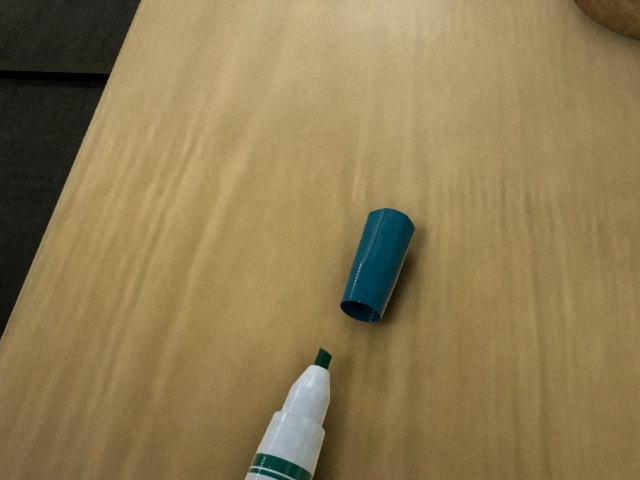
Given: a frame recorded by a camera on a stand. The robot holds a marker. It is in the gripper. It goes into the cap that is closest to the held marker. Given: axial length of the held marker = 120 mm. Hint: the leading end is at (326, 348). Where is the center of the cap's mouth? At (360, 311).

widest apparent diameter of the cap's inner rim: 41 px
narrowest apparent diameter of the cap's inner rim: 17 px
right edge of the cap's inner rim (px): (379, 318)
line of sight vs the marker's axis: 68°
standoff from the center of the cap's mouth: 16 mm
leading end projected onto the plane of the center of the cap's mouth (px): (342, 304)
